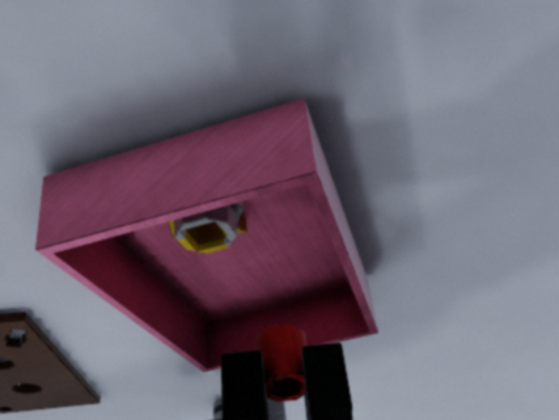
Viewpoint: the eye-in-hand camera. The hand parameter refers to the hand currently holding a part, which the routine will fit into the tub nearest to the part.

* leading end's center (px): (295, 346)
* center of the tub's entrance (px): (243, 300)
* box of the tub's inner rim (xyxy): [51, 182, 370, 369]
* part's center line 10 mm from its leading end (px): (298, 378)
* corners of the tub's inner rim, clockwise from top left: (51, 253), (308, 182), (370, 332), (206, 369)
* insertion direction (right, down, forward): [-0.13, -0.89, 0.44]
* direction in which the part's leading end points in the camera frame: [-0.12, -0.75, 0.65]
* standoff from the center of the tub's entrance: 29.6 mm
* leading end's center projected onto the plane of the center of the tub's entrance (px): (282, 249)
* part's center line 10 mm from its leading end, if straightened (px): (299, 383)
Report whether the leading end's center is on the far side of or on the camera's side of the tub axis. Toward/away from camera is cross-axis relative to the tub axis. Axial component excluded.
camera's side
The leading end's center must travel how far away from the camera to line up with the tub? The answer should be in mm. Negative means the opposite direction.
+27.7
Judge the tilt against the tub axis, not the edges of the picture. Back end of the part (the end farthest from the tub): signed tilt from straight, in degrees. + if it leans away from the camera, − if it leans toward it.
-14.0°
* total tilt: 14.1°
